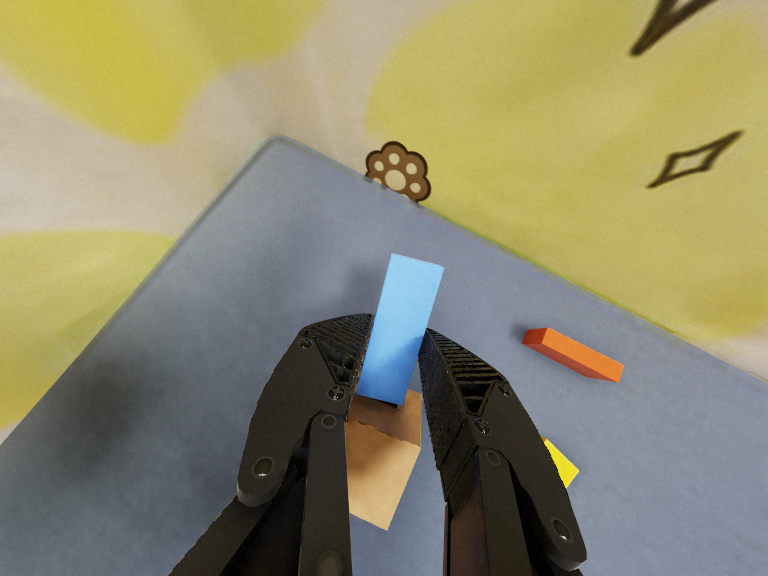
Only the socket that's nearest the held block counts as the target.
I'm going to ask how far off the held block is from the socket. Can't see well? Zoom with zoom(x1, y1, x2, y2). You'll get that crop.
zoom(300, 220, 540, 460)
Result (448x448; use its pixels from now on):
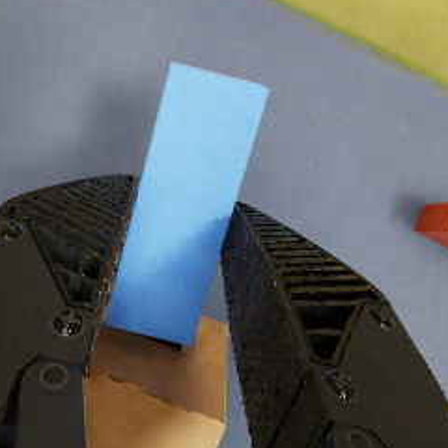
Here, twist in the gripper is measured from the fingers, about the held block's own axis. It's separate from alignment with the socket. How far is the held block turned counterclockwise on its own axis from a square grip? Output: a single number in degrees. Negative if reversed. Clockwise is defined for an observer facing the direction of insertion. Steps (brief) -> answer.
Across its leading end, its midline runs from (106, 312) to (190, 333)
Square in the fingers, that would run from (106, 313) to (190, 332)
So it's rolled about 2° clockwise
Final answer: -2
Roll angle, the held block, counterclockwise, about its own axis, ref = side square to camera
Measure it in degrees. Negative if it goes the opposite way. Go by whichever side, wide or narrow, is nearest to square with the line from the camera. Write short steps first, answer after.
Across its leading end, its midline runs from (106, 312) to (190, 333)
Square to the camera, that would run from (107, 309) to (190, 336)
So it's rolled about 6° counterclockwise
Final answer: 6
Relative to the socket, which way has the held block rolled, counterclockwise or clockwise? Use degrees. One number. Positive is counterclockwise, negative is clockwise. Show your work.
Across its leading end, its midline runs from (106, 312) to (190, 333)
Matched to the socket, that would run from (108, 308) to (190, 337)
So it's rolled about 8° counterclockwise
Final answer: 8
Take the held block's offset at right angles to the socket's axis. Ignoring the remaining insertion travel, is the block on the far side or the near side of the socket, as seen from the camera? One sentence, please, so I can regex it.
It is on the near side.
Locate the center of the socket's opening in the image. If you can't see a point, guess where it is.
(147, 321)
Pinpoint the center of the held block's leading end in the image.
(148, 322)
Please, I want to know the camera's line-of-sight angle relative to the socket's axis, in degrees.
56
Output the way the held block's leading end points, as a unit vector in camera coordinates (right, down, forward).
[-0.24, 0.95, 0.19]
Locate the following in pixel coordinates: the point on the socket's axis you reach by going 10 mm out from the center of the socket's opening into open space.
(155, 297)
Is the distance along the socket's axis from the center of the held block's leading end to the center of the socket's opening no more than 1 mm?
No
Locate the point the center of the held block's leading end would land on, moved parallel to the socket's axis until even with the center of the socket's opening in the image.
(144, 335)
